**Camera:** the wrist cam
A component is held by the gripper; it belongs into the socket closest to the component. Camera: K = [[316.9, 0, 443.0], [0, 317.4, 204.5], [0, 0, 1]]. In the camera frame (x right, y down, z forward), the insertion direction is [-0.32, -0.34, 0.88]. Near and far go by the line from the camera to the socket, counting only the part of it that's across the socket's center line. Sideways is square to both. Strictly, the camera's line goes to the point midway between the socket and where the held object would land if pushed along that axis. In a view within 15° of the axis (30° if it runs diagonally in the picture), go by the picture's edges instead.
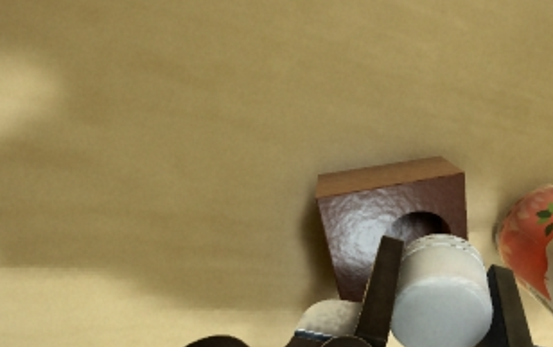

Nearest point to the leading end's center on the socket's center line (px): (440, 287)

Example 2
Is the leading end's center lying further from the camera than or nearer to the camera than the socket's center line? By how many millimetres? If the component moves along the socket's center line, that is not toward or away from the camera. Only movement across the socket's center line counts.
Nearer, 5.6 mm
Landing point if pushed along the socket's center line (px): (415, 232)
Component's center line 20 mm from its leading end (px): (441, 314)
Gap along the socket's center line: 33.0 mm
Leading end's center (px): (438, 273)
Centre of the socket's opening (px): (417, 244)

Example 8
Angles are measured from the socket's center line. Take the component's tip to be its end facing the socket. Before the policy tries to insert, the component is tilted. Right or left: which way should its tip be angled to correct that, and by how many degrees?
Left, 15 degrees

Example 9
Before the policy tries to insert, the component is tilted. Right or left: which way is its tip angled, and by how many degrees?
Right, 15 degrees
